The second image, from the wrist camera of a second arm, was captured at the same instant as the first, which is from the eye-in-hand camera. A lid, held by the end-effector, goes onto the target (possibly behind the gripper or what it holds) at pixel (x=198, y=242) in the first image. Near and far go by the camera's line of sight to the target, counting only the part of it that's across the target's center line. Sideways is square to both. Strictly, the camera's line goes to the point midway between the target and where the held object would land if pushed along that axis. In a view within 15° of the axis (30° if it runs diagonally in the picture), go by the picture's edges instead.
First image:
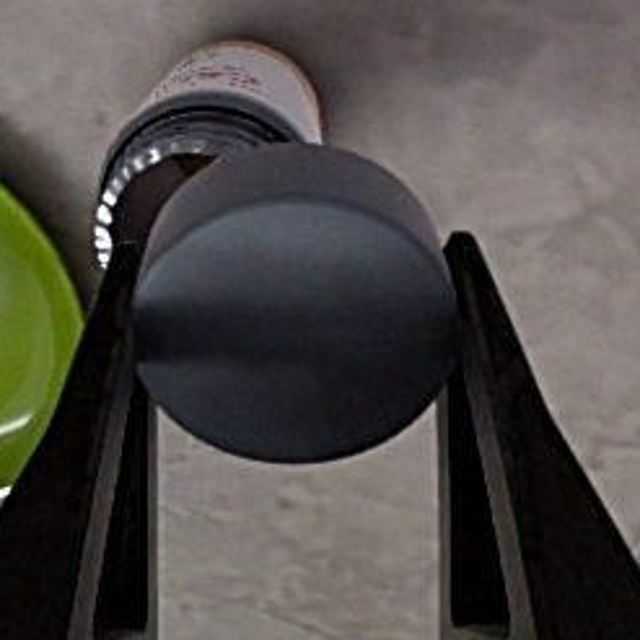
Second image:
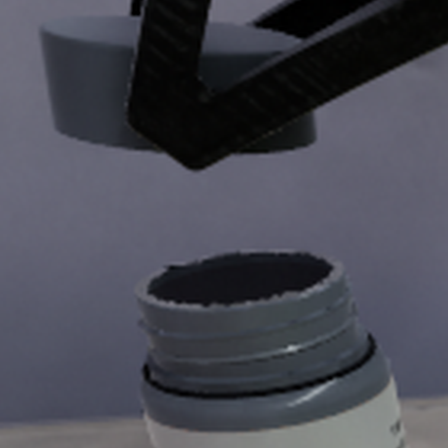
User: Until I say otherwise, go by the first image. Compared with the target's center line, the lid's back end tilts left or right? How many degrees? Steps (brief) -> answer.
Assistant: Leading end at (294, 281)
10 mm back along its center line: (294, 316)
If it were straight, that would be at (293, 308)
The difference has a component of 2.6 px right
At about 6.55 px/mm, that's 2.6 / 6.55 = 0.4 mm
Its back end leans asin(0.4 / 10) = 2° that way, so its leading end points left
Answer: 2° right

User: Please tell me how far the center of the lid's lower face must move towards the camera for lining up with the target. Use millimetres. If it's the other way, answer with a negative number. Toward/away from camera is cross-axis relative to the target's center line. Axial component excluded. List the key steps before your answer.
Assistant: The first image: leading end at (294, 281), target at (198, 242)
The second image: leading end at (188, 130), target at (241, 276)
Let g be the gap along the axis, d the offset away from the first image's camera, and s the offset to the right in the first image
s ≈ 17.8 mm
In the first image it looks 1.4 mm out along the axis: 0.38 g + 0.91 d - 0.13 s = 1.4
In the second image it looks 28.7 mm out along the axis: 0.97 g - 0.05 d + 0.26 s = 28.7
Solving: g = 24.5 mm, d = -6.1 mm
Answer: -6.1

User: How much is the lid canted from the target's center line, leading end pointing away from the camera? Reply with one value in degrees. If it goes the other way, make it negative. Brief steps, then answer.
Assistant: If it were straight, the lid would be seen about 24° from end-on
It's seen about 32° from end-on
Its back end leans 32 - 24 = 8° farther from the camera, so its leading end points closer to the camera
Answer: -8
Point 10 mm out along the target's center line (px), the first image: (192, 262)
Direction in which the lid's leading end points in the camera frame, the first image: [0.06, -0.52, 0.85]
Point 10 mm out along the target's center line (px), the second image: (228, 226)
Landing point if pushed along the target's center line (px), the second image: (221, 254)
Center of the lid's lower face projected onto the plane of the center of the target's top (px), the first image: (295, 228)

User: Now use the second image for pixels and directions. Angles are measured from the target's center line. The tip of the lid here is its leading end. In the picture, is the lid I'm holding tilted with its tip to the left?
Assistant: Yes

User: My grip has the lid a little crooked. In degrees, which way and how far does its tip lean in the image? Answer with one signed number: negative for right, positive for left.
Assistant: 8°
